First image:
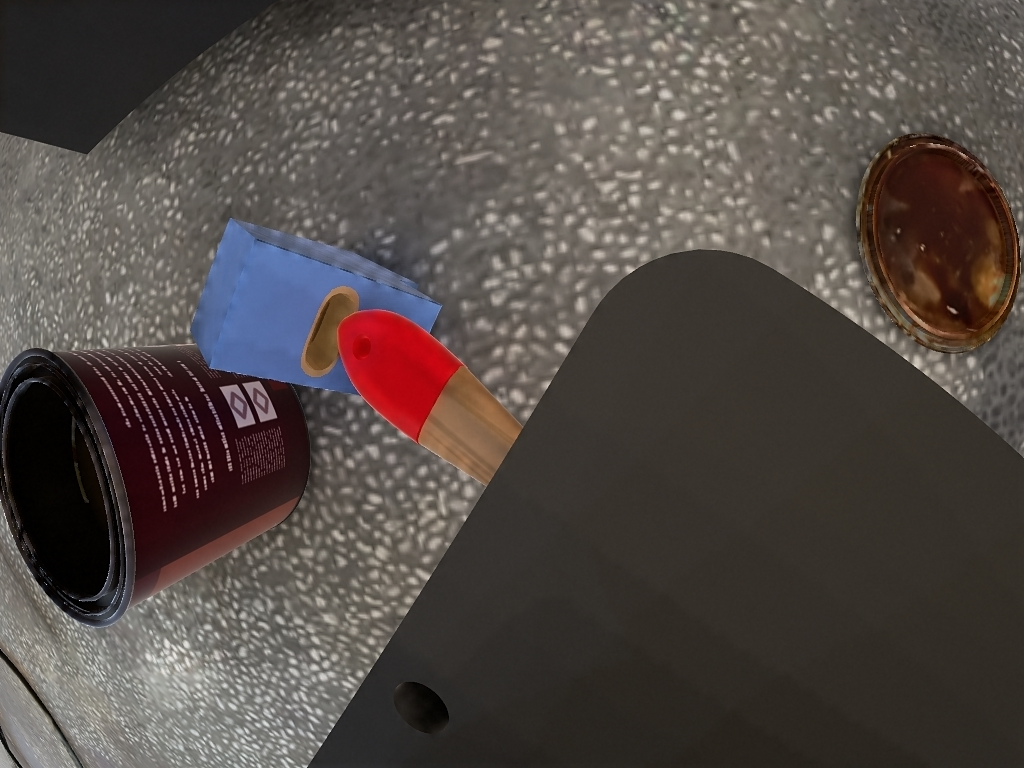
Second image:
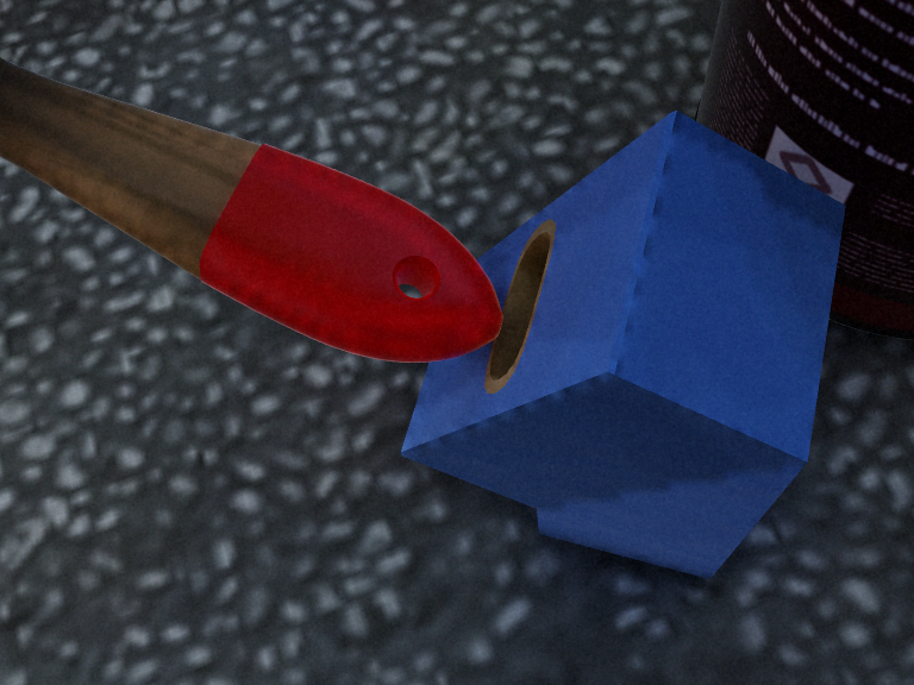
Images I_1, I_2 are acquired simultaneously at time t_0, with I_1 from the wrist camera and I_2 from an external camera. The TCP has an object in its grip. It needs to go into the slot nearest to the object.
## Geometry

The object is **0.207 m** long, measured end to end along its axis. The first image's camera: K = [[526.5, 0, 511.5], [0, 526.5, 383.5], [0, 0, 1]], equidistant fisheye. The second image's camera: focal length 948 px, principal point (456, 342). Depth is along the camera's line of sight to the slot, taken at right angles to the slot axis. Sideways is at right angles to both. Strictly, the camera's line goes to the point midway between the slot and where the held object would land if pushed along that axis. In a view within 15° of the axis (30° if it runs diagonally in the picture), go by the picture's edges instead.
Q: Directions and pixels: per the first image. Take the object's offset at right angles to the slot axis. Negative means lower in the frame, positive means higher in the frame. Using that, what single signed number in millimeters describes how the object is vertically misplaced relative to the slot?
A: +5 mm

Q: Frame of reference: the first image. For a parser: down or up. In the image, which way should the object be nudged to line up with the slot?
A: down

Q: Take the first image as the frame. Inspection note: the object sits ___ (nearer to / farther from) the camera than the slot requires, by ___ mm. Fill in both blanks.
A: Farther from, 2 mm

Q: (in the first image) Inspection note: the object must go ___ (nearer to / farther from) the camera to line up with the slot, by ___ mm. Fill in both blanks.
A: Nearer to, 2 mm

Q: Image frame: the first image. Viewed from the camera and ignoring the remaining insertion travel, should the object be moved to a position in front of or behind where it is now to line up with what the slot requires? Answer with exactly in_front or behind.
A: in_front

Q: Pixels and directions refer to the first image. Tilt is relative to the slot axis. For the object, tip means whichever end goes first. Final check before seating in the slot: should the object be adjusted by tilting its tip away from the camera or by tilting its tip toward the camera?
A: It should be adjusted by tilting its tip 12° away from the camera.

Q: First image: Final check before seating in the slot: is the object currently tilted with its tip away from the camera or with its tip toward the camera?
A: It is tilted with its tip 12° toward the camera.

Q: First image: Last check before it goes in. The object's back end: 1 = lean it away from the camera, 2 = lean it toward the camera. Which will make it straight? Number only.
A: 2
